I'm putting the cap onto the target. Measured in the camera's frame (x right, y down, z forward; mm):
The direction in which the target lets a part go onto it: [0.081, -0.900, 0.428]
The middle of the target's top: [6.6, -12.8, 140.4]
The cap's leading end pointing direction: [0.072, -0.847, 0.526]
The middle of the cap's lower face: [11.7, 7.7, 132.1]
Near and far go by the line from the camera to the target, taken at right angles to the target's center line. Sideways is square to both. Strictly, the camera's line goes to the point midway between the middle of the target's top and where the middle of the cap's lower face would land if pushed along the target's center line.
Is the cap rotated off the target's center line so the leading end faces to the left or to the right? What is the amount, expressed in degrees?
1° left
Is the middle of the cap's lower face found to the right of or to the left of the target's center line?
right
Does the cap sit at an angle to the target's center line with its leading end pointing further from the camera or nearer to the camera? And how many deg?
6° further
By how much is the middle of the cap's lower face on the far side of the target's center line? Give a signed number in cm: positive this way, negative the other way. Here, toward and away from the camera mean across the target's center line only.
0.16
